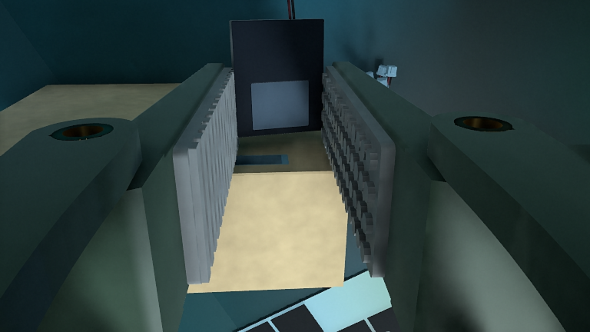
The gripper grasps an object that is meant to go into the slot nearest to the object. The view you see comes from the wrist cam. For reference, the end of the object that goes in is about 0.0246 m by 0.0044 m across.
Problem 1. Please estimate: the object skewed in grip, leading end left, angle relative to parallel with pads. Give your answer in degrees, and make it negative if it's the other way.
-0.3
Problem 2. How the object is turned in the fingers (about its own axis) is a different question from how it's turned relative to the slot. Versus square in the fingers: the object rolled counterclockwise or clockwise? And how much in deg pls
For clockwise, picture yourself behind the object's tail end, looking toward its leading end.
Counterclockwise, 13.1°
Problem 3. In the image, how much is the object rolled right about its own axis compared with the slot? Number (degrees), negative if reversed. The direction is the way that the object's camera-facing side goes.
+12.0
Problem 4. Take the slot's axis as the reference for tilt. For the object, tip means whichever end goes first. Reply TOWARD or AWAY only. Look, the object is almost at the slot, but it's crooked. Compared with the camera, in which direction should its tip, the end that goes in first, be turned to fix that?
AWAY
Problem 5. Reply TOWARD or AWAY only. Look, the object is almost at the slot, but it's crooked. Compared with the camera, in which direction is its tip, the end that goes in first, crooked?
TOWARD
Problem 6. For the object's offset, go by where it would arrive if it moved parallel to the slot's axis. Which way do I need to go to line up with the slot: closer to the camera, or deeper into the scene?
Closer to the camera.
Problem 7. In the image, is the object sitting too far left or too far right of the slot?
Right
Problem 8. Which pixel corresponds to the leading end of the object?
(279, 131)
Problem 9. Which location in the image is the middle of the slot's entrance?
(235, 160)
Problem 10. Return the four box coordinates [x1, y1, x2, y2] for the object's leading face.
[235, 126, 322, 137]
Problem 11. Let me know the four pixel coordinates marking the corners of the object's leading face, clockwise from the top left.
(235, 133), (318, 126), (322, 130), (237, 137)
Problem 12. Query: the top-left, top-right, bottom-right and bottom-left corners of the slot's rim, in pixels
(188, 157), (282, 155), (283, 163), (185, 166)
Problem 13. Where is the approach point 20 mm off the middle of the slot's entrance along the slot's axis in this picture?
(230, 89)
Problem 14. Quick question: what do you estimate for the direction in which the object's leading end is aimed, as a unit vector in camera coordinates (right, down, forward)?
[0.01, 0.94, 0.34]
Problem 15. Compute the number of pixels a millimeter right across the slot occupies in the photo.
3.7
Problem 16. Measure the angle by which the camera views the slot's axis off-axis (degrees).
66.0°
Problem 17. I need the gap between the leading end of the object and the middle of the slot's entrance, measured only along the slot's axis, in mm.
5.5 mm
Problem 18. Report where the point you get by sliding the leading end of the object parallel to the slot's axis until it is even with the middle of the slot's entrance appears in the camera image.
(279, 149)
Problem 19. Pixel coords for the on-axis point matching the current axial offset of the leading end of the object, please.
(233, 141)
